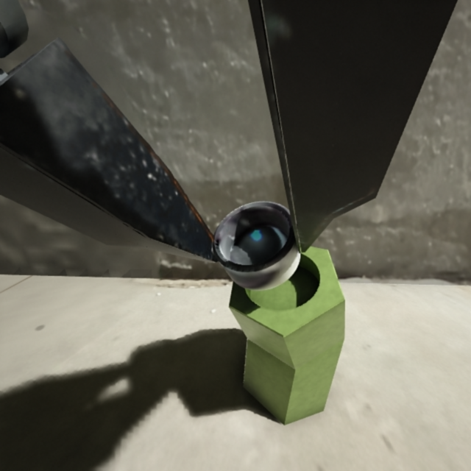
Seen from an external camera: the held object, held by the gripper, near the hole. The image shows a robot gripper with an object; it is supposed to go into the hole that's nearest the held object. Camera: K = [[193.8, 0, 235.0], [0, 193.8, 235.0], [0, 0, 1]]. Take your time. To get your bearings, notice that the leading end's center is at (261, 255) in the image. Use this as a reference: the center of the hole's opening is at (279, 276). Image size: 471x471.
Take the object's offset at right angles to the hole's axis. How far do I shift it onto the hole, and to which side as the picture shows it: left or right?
4.6 mm to the right
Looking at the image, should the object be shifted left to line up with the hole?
No
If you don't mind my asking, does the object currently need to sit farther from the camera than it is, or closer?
closer
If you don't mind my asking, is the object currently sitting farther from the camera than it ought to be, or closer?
farther
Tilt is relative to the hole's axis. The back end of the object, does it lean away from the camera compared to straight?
No
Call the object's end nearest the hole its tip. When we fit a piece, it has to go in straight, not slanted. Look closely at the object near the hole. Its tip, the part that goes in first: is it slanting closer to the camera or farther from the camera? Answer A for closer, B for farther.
B
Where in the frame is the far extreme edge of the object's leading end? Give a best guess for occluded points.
(253, 229)
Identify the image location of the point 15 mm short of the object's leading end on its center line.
(251, 232)
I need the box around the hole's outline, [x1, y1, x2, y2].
[244, 250, 320, 310]
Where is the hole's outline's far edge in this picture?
(271, 252)
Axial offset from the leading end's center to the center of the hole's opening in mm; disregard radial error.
10.8 mm
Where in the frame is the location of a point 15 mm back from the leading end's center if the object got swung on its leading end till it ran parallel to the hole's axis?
(251, 225)
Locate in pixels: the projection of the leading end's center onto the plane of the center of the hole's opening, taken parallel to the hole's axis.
(267, 273)
